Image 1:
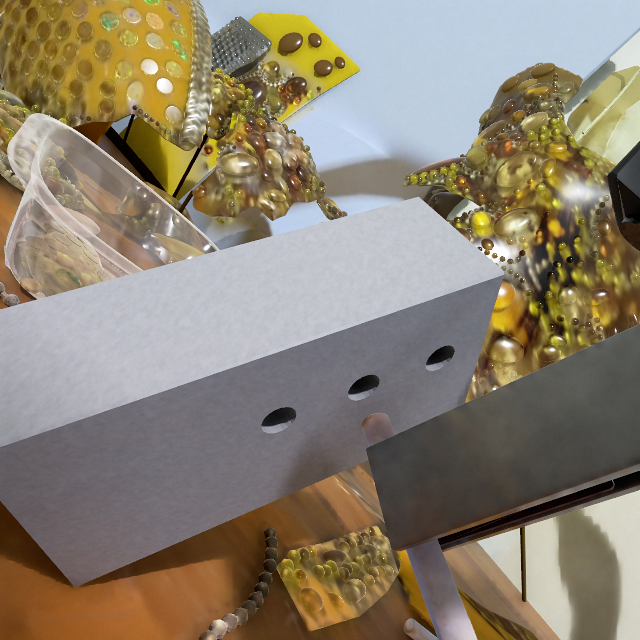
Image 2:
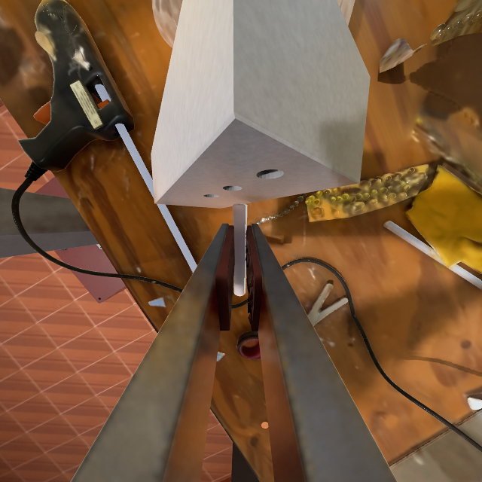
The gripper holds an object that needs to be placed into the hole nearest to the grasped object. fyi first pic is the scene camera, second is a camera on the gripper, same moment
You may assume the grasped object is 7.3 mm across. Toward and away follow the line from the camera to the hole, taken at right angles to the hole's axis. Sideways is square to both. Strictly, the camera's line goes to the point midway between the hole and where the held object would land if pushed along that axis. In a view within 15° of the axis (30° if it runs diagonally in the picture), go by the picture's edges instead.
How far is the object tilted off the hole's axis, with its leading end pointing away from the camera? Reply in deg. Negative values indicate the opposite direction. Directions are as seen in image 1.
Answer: -3
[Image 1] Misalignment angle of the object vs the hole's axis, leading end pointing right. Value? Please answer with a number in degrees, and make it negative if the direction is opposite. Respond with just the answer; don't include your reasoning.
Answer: 12
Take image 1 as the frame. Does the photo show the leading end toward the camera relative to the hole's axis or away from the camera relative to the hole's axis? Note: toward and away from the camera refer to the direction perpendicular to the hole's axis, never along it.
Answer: away
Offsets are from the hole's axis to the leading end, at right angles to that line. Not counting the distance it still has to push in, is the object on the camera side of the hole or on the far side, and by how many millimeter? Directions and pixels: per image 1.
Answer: On the far side, 4.2 mm.
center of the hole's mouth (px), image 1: (363, 387)
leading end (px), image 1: (374, 419)
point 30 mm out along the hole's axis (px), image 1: (430, 485)
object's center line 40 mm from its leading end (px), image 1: (437, 586)
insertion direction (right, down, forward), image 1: [-0.43, -0.63, 0.65]
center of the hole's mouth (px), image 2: (232, 188)
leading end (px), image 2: (240, 204)
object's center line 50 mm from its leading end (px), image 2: (239, 288)
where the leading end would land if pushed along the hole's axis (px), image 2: (240, 189)
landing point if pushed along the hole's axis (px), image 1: (361, 399)
